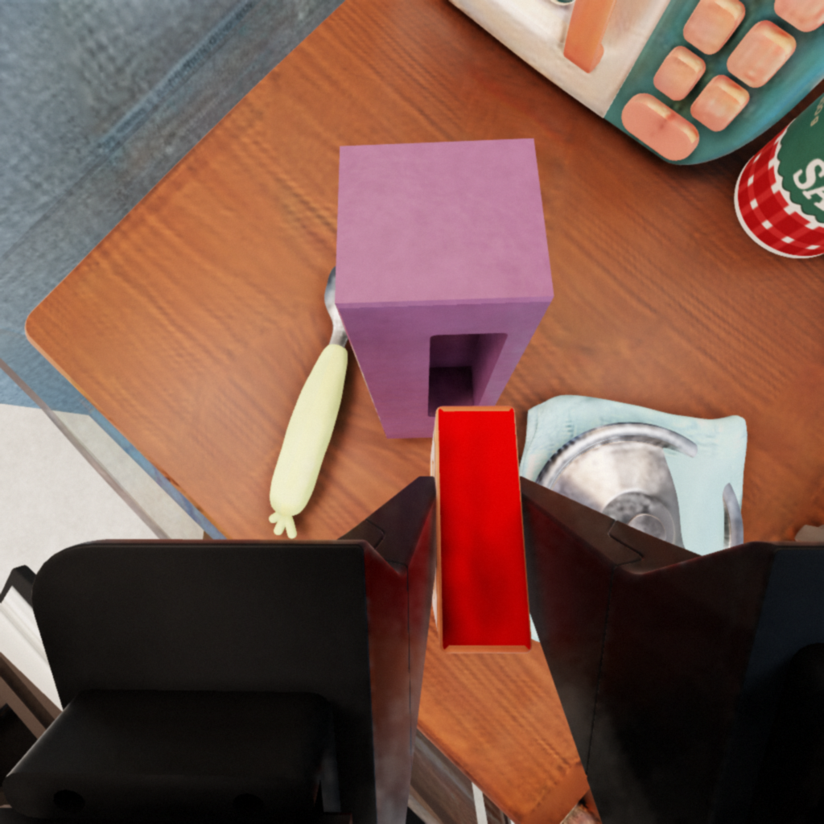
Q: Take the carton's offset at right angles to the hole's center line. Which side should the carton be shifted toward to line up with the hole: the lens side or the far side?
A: the far side

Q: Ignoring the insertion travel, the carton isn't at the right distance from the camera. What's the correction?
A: Move it farther from the camera.
